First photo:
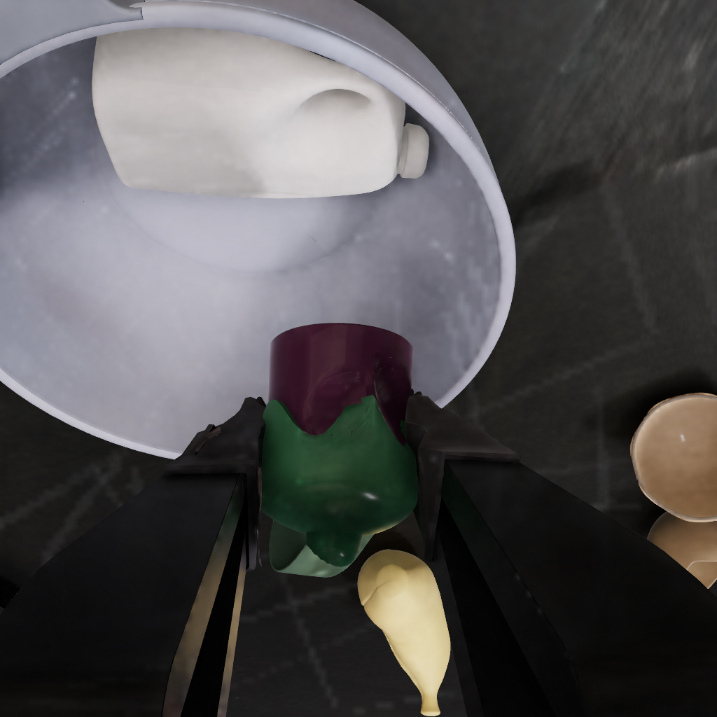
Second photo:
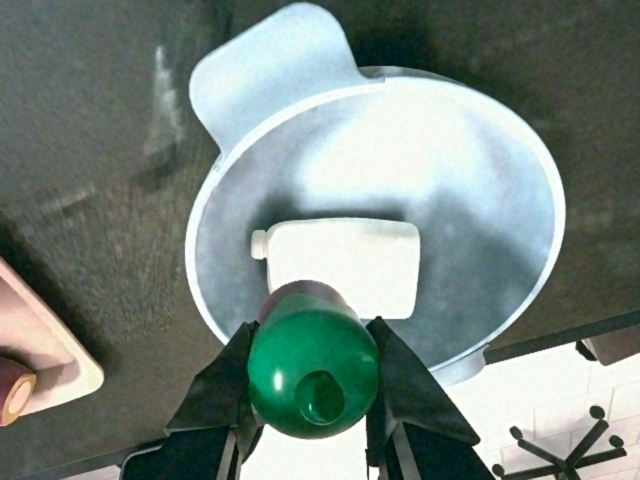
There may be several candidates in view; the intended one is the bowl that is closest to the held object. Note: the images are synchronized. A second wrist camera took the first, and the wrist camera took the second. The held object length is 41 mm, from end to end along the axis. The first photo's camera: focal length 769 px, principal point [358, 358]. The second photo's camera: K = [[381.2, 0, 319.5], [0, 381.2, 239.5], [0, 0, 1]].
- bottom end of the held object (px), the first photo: [341, 346]
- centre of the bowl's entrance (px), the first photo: [223, 301]
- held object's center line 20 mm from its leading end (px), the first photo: [338, 449]
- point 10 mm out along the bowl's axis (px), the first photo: [218, 335]
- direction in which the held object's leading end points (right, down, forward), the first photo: [0.02, -0.94, 0.33]
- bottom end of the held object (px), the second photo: [304, 323]
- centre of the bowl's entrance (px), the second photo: [377, 274]
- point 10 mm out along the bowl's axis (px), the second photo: [384, 295]
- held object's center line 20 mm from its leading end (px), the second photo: [311, 357]
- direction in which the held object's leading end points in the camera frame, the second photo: [-0.11, -0.19, 0.97]
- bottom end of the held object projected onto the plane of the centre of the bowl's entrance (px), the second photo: [302, 285]
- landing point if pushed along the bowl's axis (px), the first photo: [341, 287]
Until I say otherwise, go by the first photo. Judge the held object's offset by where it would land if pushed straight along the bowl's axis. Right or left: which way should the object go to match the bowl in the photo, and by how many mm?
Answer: Left, 24.0 mm
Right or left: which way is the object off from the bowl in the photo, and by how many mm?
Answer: Right, 24.0 mm
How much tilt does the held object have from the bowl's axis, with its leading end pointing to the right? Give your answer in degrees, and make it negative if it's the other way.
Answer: -0.4
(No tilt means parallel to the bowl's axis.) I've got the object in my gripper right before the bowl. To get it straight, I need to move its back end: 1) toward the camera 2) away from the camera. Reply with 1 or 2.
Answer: 1
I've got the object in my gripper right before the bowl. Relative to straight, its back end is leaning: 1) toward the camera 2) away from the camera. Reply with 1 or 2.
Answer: 2
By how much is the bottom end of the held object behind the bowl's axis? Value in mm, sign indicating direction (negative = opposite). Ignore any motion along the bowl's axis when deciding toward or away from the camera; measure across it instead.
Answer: -6.5
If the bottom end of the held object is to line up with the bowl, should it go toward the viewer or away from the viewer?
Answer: away
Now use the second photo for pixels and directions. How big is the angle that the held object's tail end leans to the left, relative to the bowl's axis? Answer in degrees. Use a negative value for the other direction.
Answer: -6.4
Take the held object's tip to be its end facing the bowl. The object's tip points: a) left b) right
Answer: a
